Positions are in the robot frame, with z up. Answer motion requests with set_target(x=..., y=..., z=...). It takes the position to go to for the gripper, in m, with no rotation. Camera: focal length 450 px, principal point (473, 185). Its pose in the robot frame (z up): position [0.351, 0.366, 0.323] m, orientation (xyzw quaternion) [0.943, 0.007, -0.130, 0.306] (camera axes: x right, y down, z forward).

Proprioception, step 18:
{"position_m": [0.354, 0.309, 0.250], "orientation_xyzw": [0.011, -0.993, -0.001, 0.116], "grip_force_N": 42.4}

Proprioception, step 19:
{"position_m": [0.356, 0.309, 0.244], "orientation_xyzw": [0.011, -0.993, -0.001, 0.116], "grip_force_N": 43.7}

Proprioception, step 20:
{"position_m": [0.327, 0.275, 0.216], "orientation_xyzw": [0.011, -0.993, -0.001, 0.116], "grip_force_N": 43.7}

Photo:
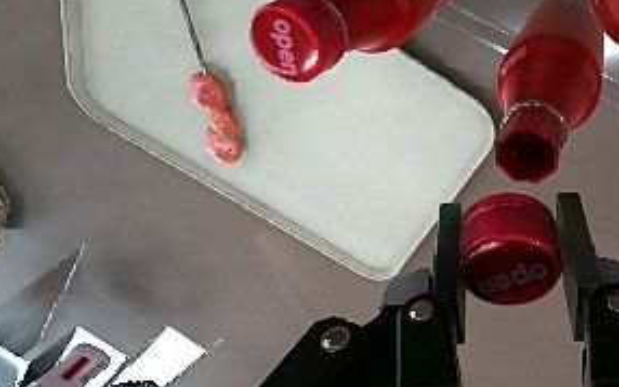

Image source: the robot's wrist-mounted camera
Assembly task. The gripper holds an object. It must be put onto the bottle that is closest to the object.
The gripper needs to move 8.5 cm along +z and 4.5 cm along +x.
set_target(x=0.372, y=0.275, z=0.301)

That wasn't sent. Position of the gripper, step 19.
[0.356, 0.309, 0.244]
